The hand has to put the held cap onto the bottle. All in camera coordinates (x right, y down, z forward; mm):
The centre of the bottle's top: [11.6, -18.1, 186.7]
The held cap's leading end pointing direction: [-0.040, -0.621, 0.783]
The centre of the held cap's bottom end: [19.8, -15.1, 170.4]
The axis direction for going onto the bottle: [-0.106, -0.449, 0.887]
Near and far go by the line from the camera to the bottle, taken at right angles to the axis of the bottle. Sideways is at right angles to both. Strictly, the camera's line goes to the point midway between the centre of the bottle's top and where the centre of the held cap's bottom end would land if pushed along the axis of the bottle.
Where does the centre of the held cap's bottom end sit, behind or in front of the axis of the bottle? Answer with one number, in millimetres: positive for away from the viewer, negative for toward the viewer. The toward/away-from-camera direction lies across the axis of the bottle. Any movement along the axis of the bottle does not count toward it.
-1

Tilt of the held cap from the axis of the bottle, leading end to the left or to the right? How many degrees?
9° right

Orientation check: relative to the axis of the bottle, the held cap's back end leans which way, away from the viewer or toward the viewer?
away

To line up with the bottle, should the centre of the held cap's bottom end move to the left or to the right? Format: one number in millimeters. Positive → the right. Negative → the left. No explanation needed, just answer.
-8
